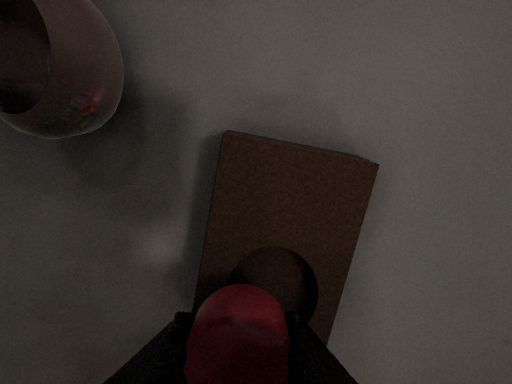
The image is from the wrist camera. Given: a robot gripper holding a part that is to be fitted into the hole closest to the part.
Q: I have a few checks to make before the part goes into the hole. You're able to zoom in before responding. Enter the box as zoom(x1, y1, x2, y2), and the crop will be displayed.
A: zoom(90, 124, 350, 384)
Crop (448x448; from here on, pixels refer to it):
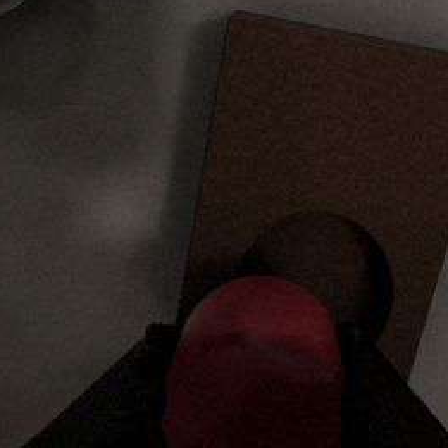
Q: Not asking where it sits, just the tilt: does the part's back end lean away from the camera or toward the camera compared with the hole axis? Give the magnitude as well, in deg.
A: toward, 1°
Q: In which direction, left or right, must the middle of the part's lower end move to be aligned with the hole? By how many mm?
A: right, 10 mm
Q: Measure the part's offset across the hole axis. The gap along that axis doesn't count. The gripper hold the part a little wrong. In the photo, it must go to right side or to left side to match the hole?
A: Right side
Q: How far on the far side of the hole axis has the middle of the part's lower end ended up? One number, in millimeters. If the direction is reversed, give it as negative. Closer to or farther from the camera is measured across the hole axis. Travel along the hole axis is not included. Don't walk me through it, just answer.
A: 6
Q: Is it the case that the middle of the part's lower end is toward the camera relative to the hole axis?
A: no
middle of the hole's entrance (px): (311, 302)
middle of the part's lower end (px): (257, 368)
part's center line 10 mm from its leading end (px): (254, 412)
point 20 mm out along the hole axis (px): (318, 378)
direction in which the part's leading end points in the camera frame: [0.00, -0.23, 0.97]
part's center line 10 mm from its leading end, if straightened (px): (254, 413)
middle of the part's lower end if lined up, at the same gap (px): (314, 336)
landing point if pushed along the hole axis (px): (259, 332)
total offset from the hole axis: 11 mm
